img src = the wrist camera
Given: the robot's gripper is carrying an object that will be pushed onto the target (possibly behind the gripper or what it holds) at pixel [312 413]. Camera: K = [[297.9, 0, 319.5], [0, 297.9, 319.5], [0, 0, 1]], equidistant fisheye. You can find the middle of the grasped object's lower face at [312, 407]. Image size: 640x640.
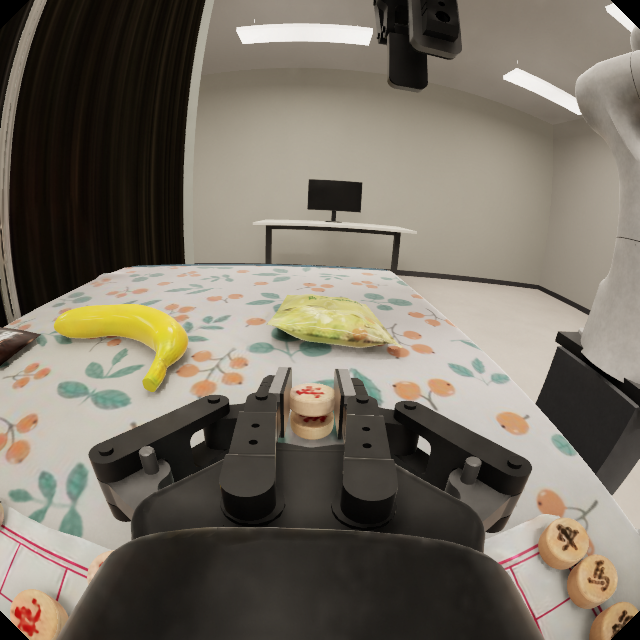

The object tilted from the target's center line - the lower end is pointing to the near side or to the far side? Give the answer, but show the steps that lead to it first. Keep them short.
If it were straight, the object would be seen about 52° from end-on
It's seen about 64° from end-on
Its rear end leans 64 - 52 = 12° to the far side, so its lower end points to the near side
Answer: near side
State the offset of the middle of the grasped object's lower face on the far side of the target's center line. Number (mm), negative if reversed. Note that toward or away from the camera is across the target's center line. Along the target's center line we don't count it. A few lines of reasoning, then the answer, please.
Lower end at [312, 407], target at [312, 413]
Gap along the axis ≈ 8.8 mm
Pushed straight on, it lands at [311, 419]
Its miss has a component of 5.6 px to the near side
Scale that way ≈ 1.13 px/mm
Offset = 5.6 / 1.13 = 5.0 mm
Answer: -5.0
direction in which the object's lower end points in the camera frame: [-0.03, 0.99, 0.16]
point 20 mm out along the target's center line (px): [313, 384]
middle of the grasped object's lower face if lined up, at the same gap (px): [312, 401]
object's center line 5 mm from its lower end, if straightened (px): [312, 399]
